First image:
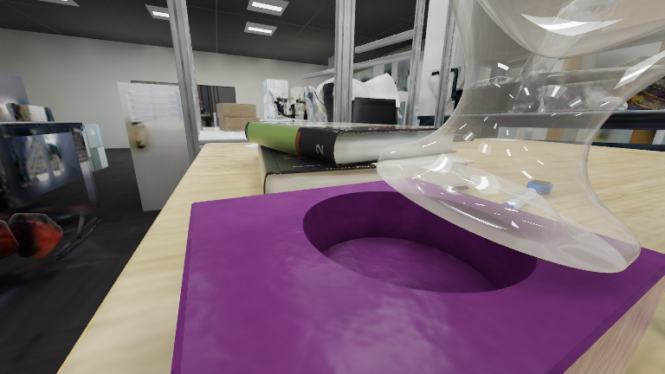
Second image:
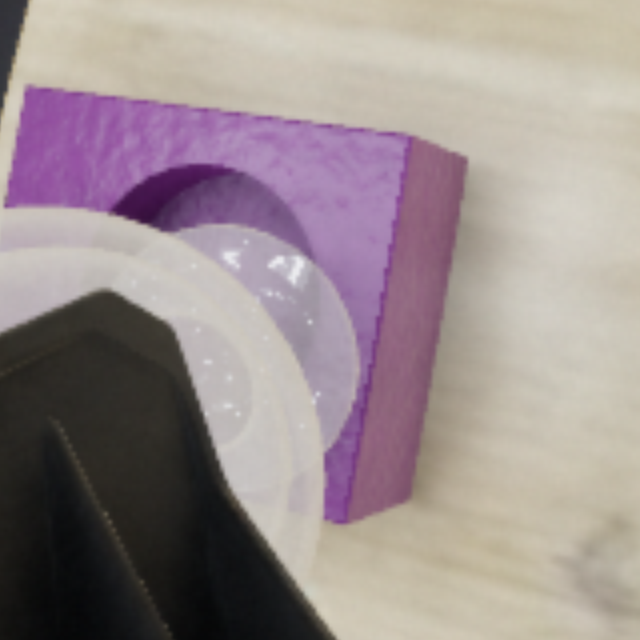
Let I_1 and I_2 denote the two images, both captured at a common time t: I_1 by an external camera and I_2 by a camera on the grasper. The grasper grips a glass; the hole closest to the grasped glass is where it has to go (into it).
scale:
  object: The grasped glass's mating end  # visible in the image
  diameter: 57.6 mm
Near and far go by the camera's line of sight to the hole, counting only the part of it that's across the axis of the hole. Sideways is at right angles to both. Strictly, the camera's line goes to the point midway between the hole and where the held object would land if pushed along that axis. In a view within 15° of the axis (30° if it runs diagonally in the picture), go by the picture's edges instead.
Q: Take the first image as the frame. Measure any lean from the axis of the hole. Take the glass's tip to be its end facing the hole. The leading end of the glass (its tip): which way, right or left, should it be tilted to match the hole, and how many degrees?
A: Right, 13.7°
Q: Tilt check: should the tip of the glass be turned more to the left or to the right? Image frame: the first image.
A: right
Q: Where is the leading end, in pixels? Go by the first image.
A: (477, 197)
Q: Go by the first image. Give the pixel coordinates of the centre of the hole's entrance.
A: (405, 221)
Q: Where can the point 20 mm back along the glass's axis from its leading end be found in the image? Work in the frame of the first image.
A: (514, 125)
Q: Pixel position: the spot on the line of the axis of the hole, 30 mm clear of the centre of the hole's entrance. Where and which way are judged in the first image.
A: (418, 114)
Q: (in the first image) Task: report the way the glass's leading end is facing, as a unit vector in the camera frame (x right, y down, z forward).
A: [-0.25, 0.90, 0.35]
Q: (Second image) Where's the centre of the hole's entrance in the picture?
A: (194, 297)
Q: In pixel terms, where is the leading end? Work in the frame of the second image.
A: (227, 358)
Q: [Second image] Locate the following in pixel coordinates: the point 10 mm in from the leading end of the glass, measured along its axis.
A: (211, 368)
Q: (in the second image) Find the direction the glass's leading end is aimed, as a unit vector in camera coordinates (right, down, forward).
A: [0.30, -0.05, 0.95]
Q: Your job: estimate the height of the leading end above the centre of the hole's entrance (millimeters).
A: 8.7
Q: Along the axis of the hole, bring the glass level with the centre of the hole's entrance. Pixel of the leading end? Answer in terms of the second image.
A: (244, 357)
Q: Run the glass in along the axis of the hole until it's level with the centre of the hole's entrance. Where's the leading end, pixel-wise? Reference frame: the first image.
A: (471, 226)
